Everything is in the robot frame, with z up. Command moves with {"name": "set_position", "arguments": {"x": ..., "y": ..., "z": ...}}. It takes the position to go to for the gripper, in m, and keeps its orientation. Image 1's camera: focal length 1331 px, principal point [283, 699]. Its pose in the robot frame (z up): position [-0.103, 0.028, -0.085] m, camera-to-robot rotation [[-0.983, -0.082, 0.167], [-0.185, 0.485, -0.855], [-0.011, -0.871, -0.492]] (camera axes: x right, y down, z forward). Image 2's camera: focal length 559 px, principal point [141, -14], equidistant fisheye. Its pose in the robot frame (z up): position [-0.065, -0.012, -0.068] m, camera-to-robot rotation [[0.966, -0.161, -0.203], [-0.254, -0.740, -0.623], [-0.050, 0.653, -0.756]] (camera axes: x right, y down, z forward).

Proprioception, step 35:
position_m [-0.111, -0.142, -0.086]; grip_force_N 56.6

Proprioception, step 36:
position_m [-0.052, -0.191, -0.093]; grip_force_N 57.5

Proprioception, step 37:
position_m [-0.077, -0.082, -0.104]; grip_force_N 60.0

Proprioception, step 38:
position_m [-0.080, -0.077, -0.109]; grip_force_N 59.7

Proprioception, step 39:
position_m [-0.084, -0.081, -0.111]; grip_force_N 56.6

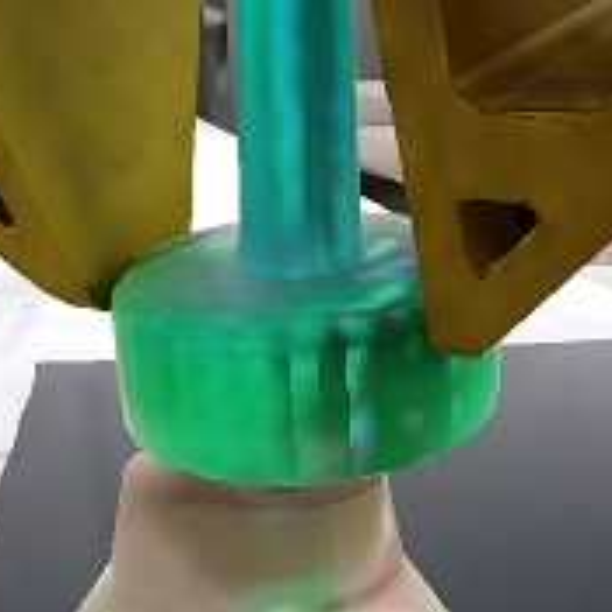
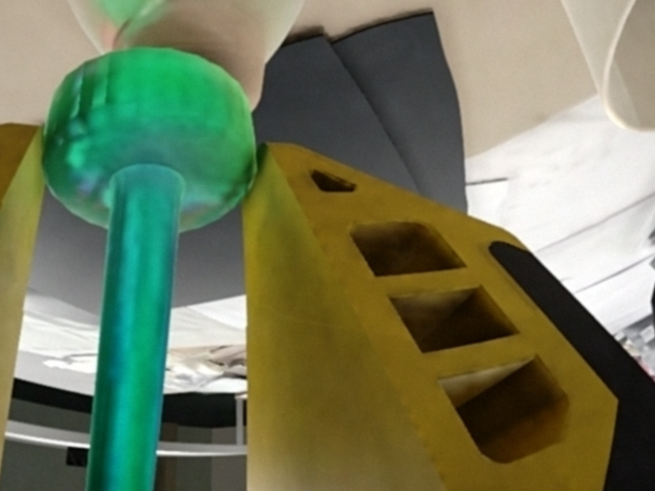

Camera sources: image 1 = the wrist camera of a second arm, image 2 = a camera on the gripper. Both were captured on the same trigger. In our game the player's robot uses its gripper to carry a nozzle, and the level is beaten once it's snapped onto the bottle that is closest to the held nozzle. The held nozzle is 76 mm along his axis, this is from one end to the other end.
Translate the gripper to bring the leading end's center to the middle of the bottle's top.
{"name": "set_position", "arguments": {"x": -0.078, "y": -0.085, "z": -0.118}}

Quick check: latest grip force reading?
56.6 N

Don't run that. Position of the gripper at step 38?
[-0.080, -0.077, -0.109]
